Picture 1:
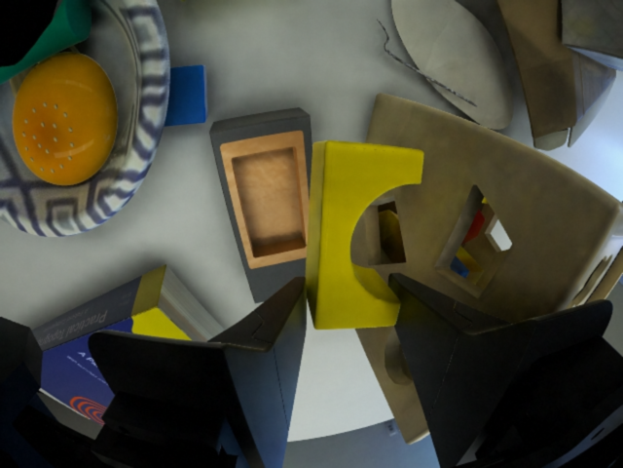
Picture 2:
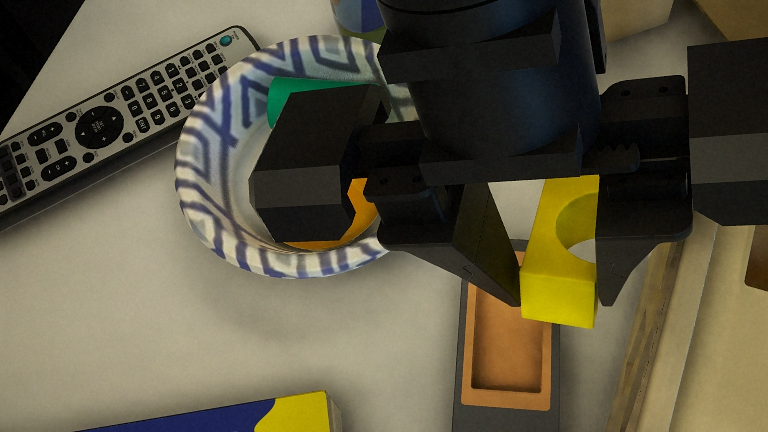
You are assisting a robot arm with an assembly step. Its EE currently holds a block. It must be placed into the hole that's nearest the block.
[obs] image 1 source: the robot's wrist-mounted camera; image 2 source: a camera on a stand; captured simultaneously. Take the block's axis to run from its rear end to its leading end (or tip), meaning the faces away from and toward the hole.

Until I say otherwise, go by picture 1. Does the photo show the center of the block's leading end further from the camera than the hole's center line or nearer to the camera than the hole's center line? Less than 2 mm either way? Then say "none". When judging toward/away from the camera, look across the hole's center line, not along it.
nearer
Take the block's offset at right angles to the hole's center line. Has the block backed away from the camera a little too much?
No
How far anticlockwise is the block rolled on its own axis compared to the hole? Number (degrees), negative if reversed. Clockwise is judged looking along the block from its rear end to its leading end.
-10.5
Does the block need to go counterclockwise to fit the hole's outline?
Yes
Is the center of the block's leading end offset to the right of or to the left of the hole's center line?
right
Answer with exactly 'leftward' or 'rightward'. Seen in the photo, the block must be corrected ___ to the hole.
leftward
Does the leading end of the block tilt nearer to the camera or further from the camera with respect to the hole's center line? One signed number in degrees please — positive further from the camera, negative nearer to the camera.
17.9
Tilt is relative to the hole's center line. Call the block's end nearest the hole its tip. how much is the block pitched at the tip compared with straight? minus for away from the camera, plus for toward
-17.9°
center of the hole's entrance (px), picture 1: (272, 207)
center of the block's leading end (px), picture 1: (345, 221)
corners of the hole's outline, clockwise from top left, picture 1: (230, 157), (296, 146), (306, 247), (253, 258)
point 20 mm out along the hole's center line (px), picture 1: (277, 227)
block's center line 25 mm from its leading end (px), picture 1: (363, 243)
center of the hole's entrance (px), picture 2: (508, 326)
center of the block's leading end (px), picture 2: (570, 268)
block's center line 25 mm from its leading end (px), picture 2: (569, 229)
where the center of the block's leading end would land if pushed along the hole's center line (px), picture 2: (562, 304)
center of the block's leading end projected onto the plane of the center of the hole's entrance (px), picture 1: (316, 178)
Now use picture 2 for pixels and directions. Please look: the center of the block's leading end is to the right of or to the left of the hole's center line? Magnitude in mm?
right, 23.9 mm
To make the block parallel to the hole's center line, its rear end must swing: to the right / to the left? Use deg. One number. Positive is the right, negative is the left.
7.5
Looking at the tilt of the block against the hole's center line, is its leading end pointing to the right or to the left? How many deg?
right, 7.5°
